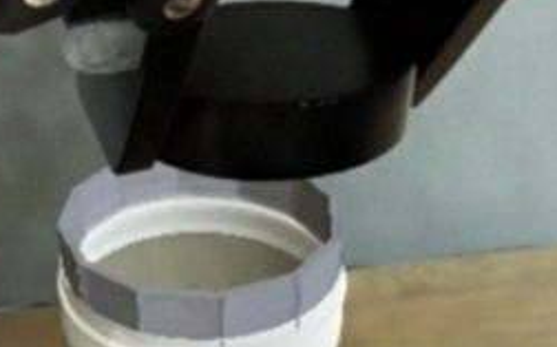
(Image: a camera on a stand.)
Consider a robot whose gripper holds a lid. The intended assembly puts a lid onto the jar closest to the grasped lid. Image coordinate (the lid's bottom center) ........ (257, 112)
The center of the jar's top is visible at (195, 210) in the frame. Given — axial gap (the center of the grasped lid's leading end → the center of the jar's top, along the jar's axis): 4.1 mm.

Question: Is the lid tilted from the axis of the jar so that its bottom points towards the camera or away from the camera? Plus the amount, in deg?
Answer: 0°
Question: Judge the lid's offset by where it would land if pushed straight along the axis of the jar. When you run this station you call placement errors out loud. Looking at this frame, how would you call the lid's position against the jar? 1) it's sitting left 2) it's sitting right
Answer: 2
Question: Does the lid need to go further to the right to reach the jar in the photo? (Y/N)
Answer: N
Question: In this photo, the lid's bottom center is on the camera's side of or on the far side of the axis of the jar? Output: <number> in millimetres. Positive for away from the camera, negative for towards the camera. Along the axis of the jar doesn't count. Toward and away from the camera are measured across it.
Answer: +27.3
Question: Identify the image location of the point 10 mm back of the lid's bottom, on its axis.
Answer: (259, 61)
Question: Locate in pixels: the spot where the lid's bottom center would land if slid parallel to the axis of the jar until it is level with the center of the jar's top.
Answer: (257, 132)
